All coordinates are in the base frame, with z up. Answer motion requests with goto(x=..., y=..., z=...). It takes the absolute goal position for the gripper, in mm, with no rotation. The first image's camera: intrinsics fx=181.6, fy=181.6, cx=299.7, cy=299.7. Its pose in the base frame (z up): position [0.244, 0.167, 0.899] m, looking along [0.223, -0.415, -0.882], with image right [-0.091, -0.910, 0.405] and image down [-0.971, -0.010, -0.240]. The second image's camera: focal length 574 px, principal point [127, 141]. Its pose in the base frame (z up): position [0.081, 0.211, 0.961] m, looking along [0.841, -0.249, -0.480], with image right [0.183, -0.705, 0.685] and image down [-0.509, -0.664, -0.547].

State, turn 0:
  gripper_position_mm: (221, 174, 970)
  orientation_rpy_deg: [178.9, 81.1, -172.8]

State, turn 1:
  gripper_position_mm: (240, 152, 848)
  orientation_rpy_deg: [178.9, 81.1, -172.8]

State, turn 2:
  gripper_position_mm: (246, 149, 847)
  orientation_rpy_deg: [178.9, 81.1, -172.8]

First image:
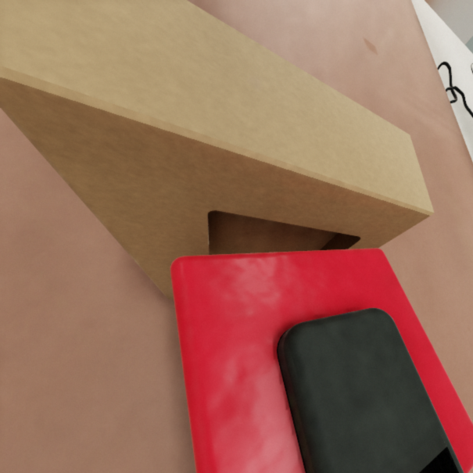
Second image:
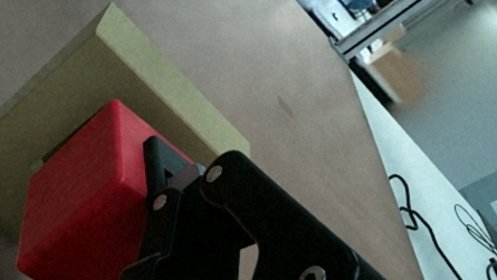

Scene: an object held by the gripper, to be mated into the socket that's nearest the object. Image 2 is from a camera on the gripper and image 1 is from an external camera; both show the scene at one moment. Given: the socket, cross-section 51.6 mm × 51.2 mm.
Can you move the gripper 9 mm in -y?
goto(x=246, y=140, z=847)
